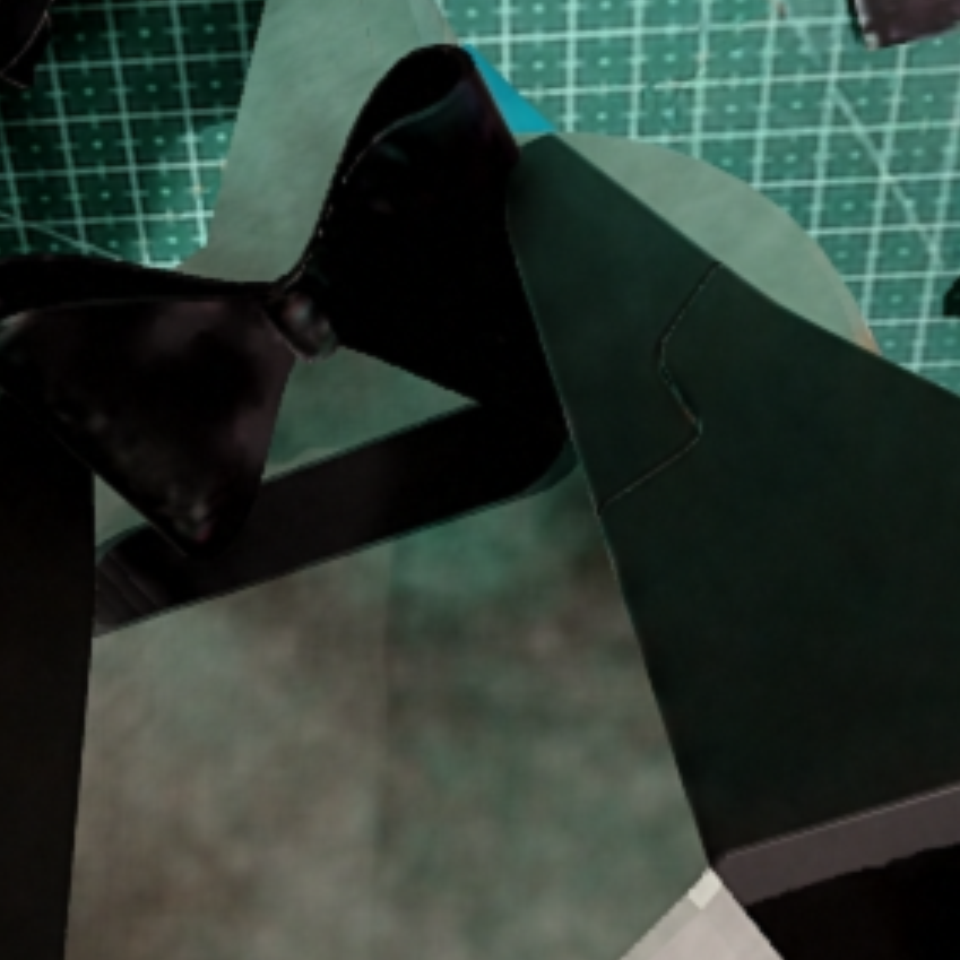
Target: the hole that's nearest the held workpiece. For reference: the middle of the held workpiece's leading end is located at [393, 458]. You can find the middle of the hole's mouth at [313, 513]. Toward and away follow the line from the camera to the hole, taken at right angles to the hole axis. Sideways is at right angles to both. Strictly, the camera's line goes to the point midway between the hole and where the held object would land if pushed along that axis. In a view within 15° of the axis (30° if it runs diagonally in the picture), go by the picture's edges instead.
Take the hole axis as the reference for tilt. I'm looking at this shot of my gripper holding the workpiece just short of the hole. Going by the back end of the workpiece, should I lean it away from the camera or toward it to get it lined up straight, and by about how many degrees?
Away from the camera, 2°
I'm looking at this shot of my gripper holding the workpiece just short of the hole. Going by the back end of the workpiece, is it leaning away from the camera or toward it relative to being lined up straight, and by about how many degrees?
Toward the camera, 2°
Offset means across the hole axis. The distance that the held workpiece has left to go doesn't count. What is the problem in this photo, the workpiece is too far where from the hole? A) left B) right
B
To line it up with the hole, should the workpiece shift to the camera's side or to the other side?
the other side
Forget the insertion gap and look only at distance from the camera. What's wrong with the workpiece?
Too close to the camera.
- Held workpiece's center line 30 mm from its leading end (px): [215, 226]
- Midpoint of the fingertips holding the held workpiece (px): [293, 284]
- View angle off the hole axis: 49°
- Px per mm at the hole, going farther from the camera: 7.5
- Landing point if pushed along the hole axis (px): [410, 480]
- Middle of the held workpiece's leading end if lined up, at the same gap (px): [296, 491]
